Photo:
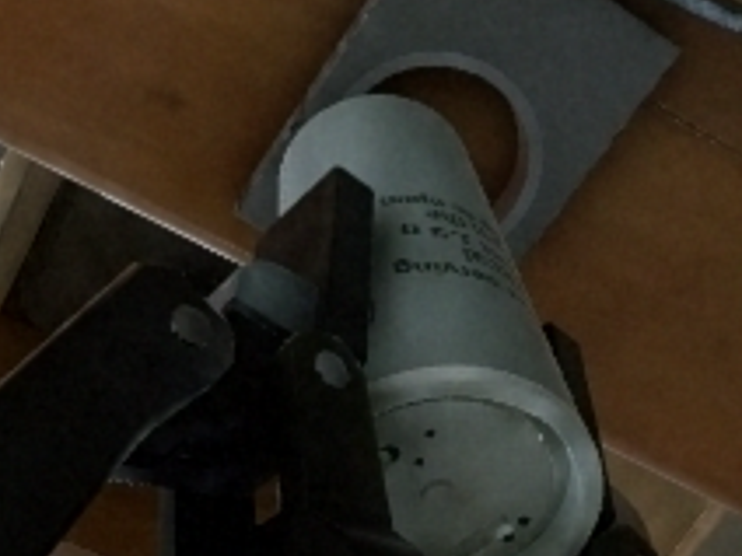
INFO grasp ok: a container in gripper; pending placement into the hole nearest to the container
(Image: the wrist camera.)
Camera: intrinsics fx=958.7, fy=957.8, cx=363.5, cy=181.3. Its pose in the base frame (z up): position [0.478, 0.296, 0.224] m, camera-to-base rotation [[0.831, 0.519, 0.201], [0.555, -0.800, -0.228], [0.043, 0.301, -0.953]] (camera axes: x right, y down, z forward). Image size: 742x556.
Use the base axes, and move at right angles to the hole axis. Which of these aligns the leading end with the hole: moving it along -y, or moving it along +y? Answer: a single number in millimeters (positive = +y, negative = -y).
+7.6
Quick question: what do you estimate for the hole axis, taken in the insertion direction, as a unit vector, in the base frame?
[0.00, 0.00, -1.00]
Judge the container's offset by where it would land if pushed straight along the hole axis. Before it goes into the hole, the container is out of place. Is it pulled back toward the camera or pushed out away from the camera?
Pulled back
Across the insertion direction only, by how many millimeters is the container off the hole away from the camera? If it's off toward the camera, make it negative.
-4.1 mm
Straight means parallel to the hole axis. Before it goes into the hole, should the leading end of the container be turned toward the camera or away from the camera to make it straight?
away
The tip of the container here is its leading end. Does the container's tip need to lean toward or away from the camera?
It needs to lean away from the camera.
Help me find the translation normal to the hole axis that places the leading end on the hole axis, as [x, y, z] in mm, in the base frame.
[11.8, 7.6, 0.0]
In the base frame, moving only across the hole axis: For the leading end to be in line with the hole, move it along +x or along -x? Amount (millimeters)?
+x, 11.8 mm
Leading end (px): [374, 181]
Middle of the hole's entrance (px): [432, 161]
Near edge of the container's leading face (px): [348, 96]
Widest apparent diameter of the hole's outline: 196 px
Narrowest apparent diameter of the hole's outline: 185 px
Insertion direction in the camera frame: [-0.04, -0.30, 0.95]
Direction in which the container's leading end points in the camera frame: [-0.08, -0.44, 0.89]
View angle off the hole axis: 18°
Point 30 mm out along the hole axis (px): [449, 203]
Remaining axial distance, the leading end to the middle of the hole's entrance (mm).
Unclear at this size: probably 8 to 31 mm. A closer look would help.
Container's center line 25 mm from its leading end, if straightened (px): [382, 220]
